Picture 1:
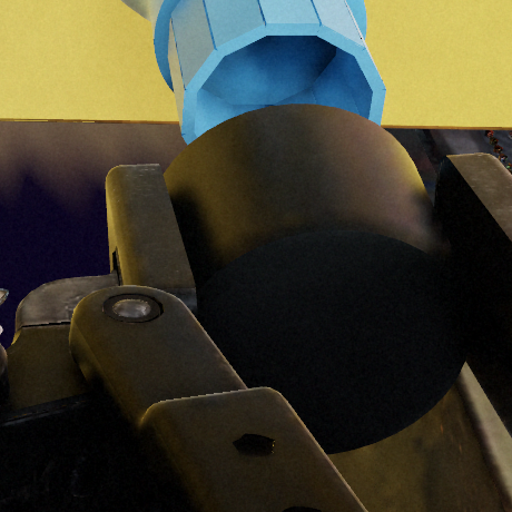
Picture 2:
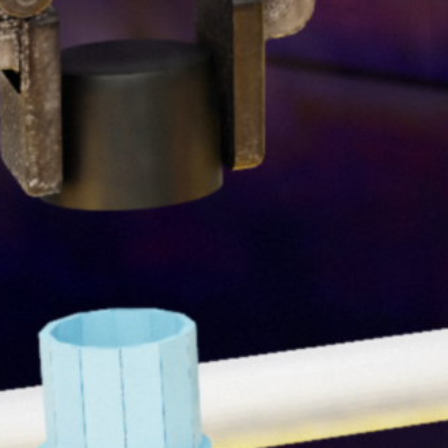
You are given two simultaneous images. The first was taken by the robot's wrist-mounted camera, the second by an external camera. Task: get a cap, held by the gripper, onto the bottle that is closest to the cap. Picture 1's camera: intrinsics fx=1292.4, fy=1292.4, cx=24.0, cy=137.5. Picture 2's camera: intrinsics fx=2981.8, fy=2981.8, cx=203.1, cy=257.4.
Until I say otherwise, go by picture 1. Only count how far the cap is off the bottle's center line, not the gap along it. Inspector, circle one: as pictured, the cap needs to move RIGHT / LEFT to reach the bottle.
Right

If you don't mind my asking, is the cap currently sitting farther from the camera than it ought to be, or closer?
closer

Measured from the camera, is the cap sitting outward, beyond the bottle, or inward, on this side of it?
Inward
